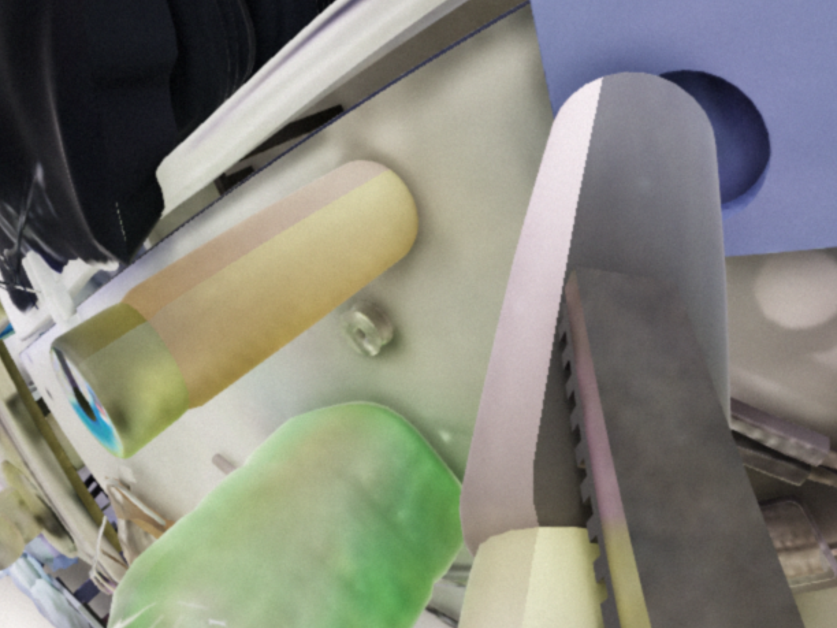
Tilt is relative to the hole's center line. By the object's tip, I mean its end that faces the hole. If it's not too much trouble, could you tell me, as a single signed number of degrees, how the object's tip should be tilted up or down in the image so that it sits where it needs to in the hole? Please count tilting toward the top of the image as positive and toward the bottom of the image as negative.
-11°
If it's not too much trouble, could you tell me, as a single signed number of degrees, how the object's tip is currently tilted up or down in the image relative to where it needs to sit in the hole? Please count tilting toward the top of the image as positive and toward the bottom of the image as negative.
+11°
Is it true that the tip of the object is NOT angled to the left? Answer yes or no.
no
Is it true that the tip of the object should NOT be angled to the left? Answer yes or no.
yes
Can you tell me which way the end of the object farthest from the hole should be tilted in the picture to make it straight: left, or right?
Left
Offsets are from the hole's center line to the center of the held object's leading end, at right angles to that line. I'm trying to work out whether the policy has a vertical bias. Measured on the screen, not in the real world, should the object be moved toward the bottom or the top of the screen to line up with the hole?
Bottom
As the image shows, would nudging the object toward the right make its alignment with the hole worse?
No
